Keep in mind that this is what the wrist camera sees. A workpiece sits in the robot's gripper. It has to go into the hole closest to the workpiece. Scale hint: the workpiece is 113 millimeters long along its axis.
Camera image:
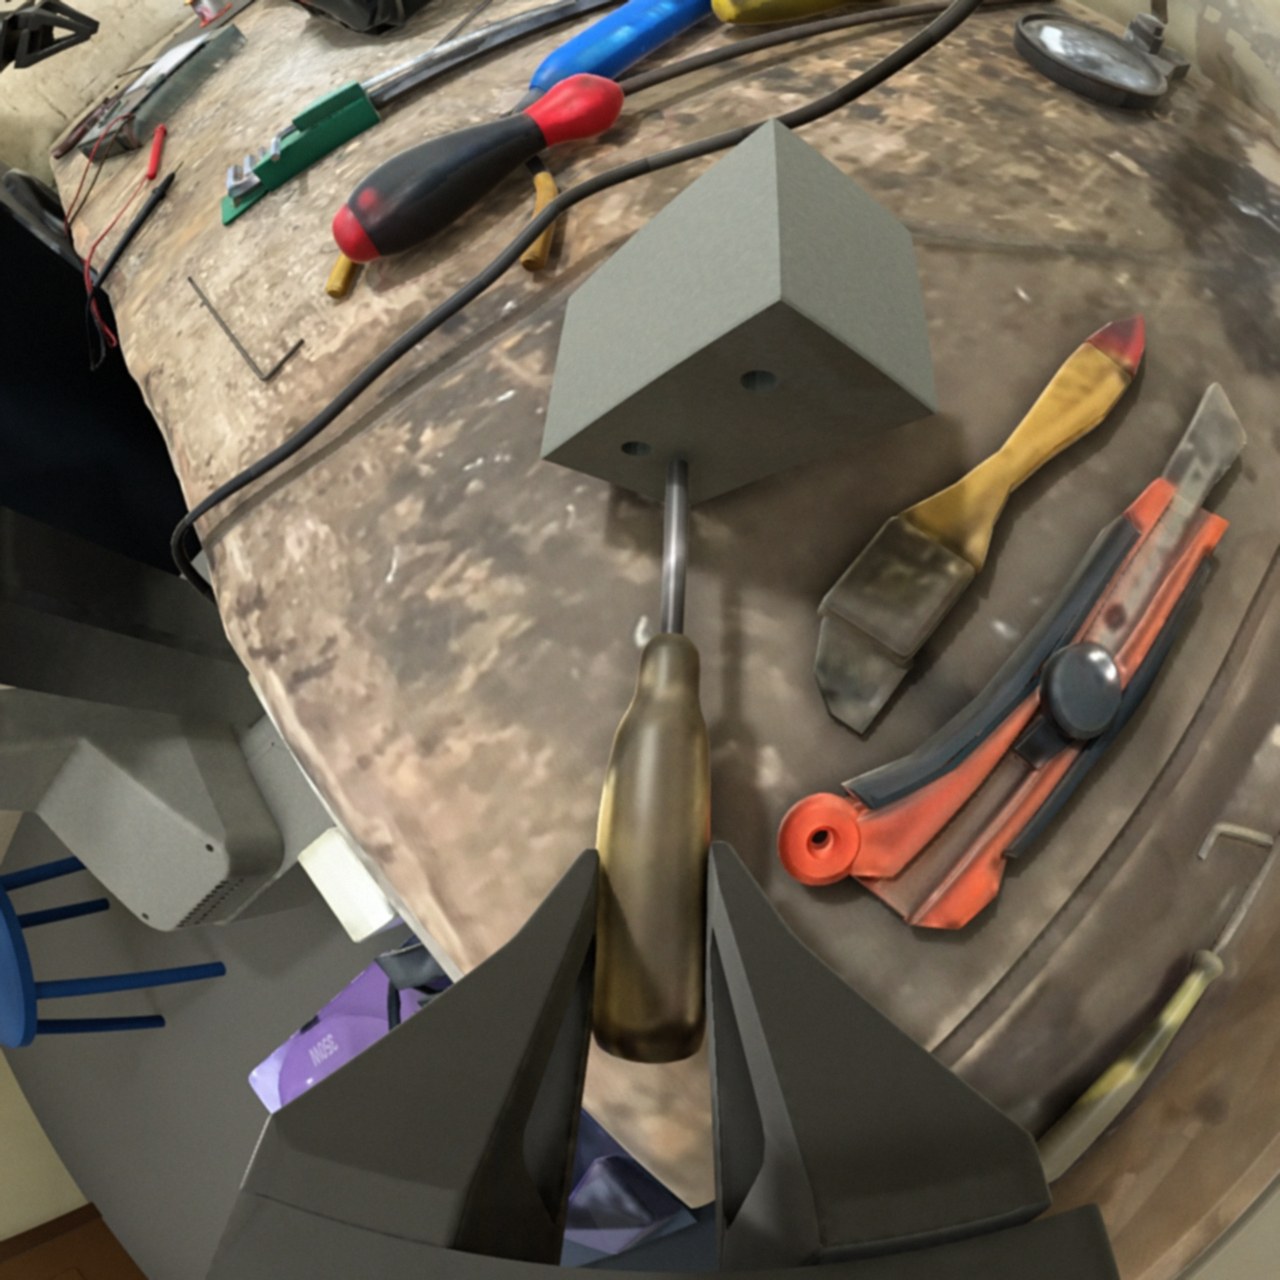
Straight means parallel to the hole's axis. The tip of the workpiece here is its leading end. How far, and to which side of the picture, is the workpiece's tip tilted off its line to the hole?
2.8° to the left

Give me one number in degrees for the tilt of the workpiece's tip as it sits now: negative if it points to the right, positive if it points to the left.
+2.8°

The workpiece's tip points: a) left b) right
a

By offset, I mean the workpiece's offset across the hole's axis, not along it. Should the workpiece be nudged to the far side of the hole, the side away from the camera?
No

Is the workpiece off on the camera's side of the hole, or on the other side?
the other side

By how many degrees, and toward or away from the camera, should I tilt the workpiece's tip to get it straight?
5.8 degrees, toward the camera.

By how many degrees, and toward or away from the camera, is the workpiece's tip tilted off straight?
5.8 degrees, away from the camera.

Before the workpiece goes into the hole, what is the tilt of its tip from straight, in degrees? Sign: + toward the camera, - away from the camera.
-5.8°

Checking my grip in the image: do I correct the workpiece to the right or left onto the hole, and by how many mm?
Left, 8.7 mm

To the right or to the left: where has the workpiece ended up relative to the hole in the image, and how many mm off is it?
To the right, 8.7 mm

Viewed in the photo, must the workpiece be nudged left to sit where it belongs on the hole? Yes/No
Yes
